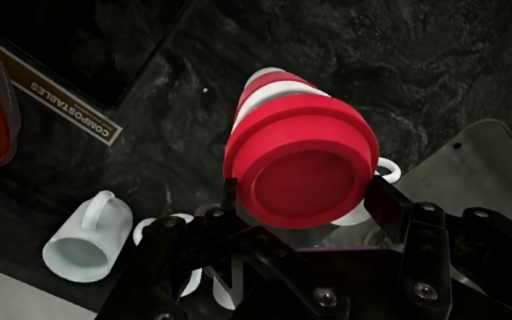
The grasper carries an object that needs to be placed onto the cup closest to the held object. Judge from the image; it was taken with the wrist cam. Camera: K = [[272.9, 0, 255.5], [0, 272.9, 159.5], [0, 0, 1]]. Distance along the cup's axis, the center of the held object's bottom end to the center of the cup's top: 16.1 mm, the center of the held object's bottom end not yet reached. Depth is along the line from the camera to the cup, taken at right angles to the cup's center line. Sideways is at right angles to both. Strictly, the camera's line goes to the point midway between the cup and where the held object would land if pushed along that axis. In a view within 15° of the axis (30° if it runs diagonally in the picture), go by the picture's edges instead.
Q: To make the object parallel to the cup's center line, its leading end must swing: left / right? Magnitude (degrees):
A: 6° left
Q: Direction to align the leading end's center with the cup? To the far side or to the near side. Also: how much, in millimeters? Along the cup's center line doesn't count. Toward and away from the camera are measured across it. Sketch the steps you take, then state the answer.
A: Leading end at (296, 158), cup at (292, 150)
Gap along the axis ≈ 16.1 mm
Pushed straight on, it lands at (292, 148)
Its miss has a component of 2.5 px to the near side
Scale that way ≈ 1.25 px/mm
Offset = 2.5 / 1.25 = 2.0 mm
Answer: 2.0 mm to the far side
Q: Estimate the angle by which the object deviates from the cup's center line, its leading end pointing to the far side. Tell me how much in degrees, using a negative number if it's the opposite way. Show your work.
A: If it were straight, the object would be seen about 29° from end-on
It's seen about 43° from end-on
Its rear end leans 43 - 29 = 14° to the far side, so its leading end points to the near side
Answer: -14
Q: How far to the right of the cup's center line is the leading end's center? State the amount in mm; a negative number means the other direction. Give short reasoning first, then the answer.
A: Leading end at (296, 158), cup at (292, 150)
Gap along the axis ≈ 16.1 mm
Pushed straight on, it lands at (292, 148)
Its miss has a component of 1.7 px right
Scale that way ≈ 1.41 px/mm
Offset = 1.7 / 1.41 = 1.2 mm
Answer: 1.2
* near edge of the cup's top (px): (269, 93)
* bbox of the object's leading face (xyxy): [224, 93, 369, 203]
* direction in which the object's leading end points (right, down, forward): [-0.04, -0.66, 0.75]
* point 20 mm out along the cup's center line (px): (297, 164)
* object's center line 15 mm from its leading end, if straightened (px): (301, 169)
